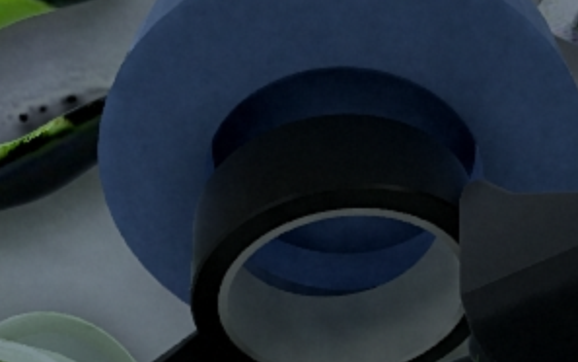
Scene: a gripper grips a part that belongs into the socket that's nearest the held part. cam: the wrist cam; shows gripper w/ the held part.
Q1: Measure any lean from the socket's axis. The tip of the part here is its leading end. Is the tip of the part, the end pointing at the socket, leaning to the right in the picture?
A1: No
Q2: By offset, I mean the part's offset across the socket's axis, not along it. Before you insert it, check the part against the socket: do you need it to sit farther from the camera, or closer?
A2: Closer
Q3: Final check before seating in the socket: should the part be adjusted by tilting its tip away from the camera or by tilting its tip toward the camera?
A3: It should be adjusted by tilting its tip 4° away from the camera.
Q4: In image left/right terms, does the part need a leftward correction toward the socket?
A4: No
